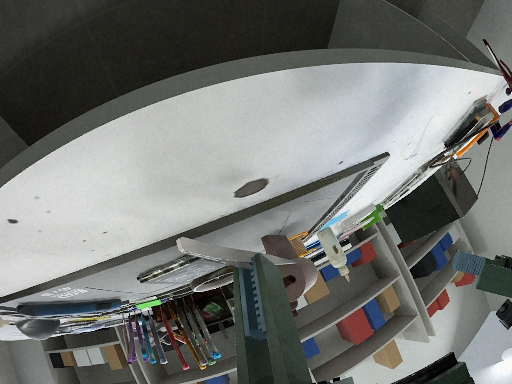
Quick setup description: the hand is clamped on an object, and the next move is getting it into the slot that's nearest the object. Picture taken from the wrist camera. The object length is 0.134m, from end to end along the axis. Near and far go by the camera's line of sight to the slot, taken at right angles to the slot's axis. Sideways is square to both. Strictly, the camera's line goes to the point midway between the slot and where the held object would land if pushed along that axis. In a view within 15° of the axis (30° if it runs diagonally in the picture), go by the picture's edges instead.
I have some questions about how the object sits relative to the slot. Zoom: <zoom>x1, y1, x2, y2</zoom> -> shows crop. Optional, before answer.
<zoom>240, 210, 340, 310</zoom>
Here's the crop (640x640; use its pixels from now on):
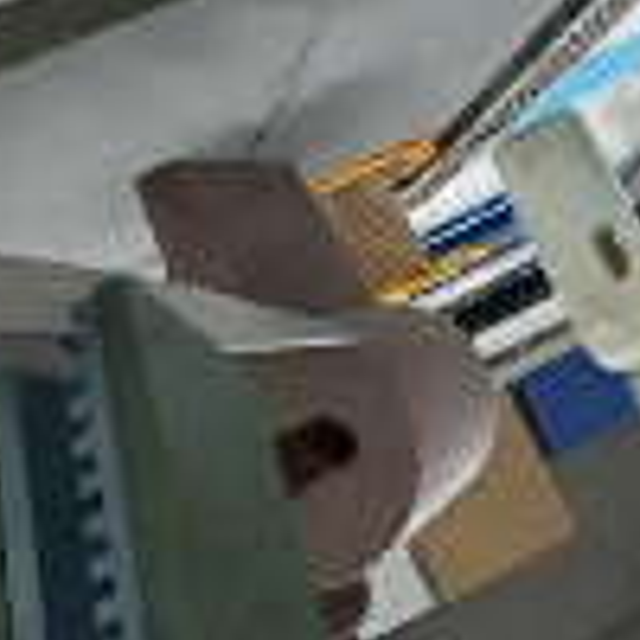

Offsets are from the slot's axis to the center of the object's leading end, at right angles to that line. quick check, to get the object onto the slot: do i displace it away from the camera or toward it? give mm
away from the camera, 11.2 mm

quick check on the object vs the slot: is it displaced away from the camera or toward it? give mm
toward the camera, 11.2 mm

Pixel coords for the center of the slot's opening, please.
(290, 465)

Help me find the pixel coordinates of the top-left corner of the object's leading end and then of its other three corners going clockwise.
(255, 399), (366, 333), (369, 338), (258, 404)

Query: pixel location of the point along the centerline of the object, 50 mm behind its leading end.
(167, 343)

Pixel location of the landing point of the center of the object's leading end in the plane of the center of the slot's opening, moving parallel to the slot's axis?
(321, 366)

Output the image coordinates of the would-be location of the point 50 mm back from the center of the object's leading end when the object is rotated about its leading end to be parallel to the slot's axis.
(164, 426)
